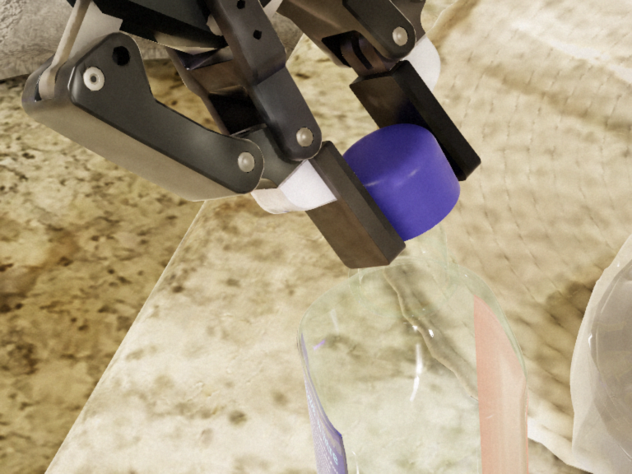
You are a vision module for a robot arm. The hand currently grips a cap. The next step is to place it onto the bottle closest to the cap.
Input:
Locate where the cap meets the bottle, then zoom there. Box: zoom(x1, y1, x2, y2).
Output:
zoom(310, 130, 490, 310)
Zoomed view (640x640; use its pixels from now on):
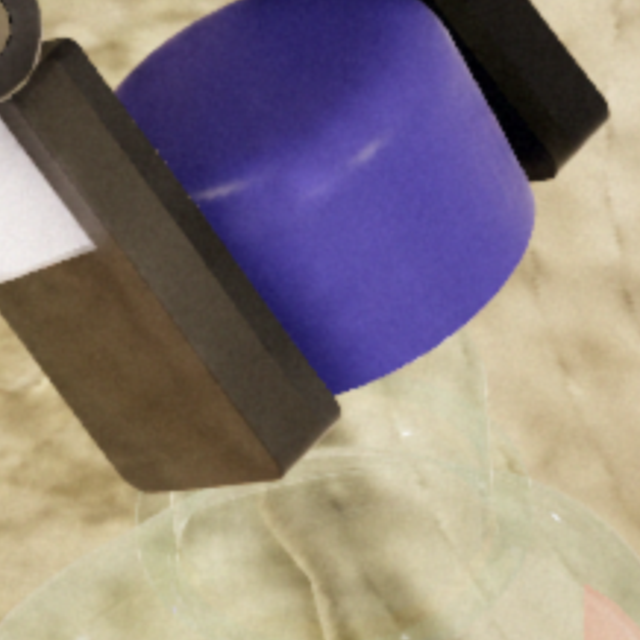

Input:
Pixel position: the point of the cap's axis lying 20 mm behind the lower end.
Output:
x=245, y=80

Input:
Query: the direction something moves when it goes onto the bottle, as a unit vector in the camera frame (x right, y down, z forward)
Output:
[0.09, 0.70, 0.71]

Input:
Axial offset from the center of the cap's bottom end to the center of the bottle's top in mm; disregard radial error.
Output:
9 mm

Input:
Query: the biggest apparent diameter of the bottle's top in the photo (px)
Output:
326 px

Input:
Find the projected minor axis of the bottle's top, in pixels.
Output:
230 px

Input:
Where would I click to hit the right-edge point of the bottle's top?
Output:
x=488, y=376

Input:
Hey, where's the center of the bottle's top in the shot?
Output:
x=323, y=389

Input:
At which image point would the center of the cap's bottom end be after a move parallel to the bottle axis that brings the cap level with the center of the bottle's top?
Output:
x=357, y=364

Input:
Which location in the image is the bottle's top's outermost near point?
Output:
x=333, y=507

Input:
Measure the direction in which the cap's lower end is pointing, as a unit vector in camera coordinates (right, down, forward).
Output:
[0.42, 0.75, 0.51]

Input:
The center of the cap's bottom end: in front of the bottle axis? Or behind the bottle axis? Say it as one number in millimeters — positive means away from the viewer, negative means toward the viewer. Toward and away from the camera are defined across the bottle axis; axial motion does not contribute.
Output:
3

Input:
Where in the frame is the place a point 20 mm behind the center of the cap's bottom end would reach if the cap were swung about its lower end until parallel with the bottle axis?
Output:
x=335, y=90

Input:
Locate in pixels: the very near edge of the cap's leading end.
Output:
x=348, y=395

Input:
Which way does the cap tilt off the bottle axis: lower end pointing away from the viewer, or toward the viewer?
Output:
Toward

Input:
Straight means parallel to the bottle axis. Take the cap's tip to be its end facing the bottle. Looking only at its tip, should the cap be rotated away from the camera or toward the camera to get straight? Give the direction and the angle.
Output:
Away from the camera, 11.2°

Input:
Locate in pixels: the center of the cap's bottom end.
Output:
x=350, y=279

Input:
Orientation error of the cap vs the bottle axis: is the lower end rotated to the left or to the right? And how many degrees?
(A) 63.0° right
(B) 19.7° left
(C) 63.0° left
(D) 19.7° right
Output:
D

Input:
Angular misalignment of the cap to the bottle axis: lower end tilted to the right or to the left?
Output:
Right
